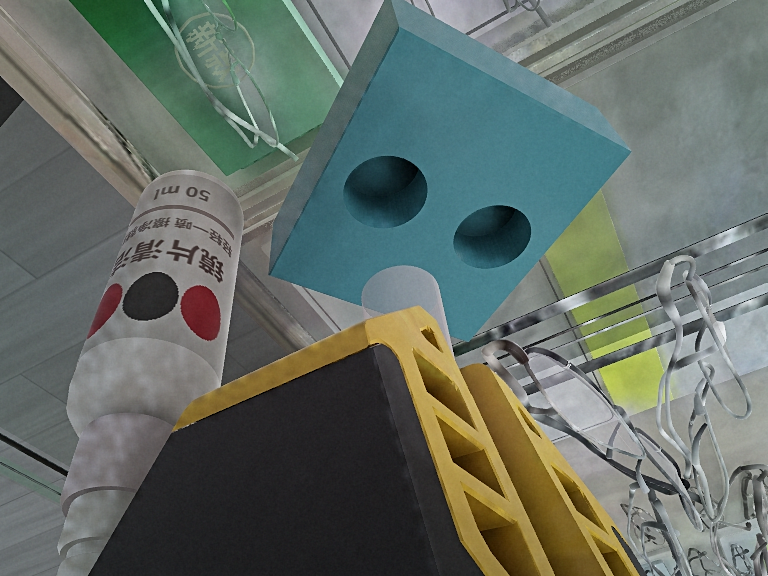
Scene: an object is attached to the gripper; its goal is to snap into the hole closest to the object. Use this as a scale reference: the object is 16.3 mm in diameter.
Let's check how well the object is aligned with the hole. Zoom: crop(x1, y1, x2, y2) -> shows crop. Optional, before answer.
crop(220, 100, 490, 370)
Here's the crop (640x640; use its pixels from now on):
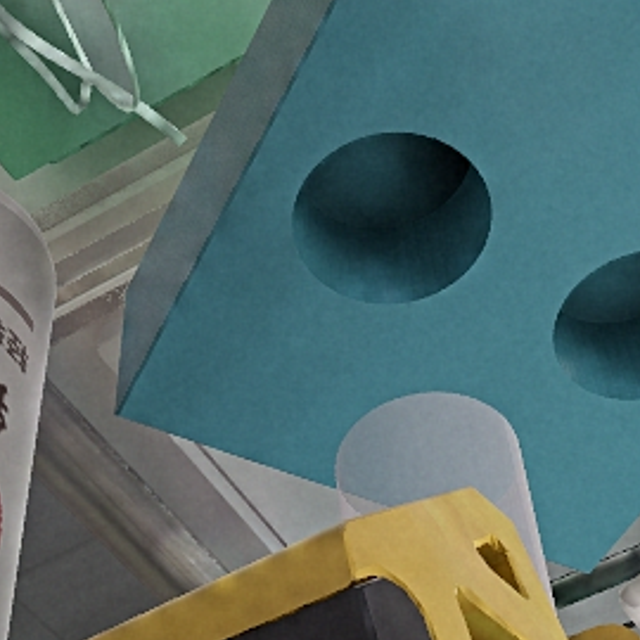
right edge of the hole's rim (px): [491, 206]
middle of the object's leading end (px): [427, 464]
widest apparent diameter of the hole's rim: 201 px
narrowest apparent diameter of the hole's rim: 170 px
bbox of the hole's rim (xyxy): [291, 132, 491, 304]
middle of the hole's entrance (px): [392, 222]

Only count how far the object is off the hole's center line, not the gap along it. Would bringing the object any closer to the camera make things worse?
No
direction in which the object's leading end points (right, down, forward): [-0.09, -0.65, 0.75]
